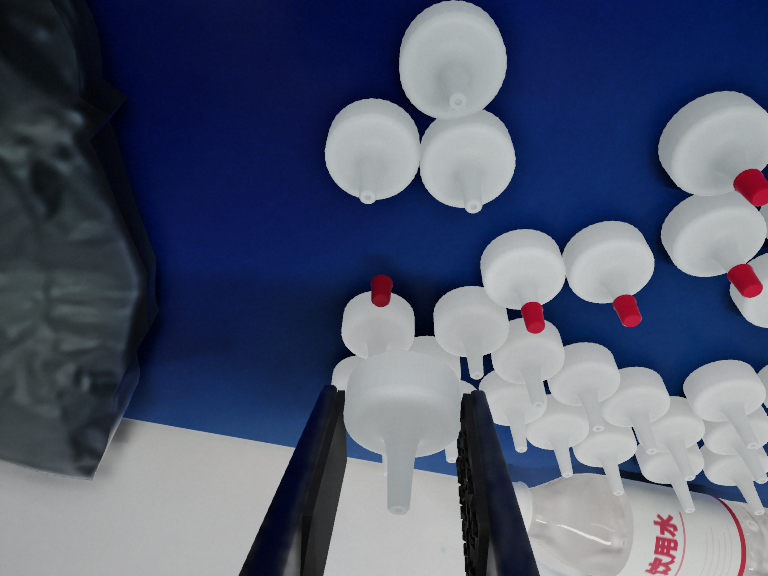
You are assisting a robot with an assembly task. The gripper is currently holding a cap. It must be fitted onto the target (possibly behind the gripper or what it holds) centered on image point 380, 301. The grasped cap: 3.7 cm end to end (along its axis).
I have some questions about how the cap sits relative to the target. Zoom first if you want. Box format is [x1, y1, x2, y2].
[230, 190, 560, 520]
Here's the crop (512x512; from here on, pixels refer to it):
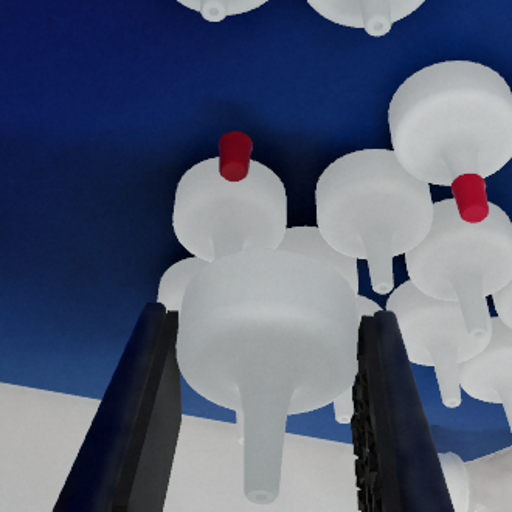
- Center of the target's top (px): [233, 172]
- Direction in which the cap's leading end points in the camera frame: [0.06, -0.65, 0.76]
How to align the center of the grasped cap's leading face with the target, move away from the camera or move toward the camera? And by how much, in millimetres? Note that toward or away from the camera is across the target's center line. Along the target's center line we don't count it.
Away, 4.4 mm
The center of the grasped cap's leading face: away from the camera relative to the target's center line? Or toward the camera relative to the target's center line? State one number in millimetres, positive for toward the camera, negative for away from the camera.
4.4
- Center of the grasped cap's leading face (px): [269, 308]
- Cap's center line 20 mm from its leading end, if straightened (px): [268, 400]
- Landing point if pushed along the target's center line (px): [271, 160]
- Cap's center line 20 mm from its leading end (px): [265, 400]
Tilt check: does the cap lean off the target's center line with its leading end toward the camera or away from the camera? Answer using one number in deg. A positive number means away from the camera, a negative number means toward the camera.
0
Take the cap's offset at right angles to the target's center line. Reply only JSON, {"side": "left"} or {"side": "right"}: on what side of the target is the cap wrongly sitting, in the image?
{"side": "right"}
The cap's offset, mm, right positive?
8.5 mm
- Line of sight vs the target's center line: 42 degrees
